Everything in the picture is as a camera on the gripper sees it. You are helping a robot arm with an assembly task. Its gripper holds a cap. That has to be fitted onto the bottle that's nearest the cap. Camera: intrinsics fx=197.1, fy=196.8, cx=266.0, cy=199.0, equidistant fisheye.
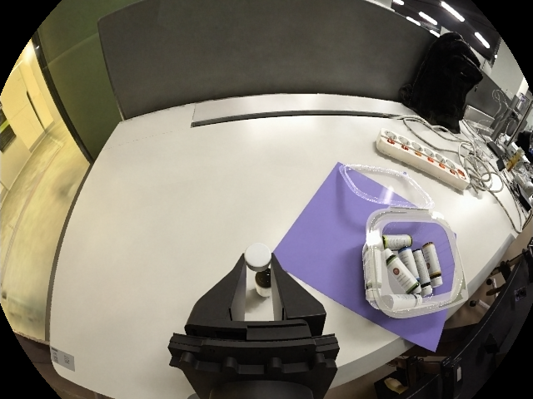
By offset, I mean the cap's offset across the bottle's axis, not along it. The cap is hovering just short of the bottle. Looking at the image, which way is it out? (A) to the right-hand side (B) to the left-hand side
B

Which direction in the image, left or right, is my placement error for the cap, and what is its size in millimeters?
Left, 7 mm

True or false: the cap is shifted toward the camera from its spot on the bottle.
False

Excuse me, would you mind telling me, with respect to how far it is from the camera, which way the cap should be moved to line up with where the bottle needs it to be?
Nearer the camera

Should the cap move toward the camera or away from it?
toward
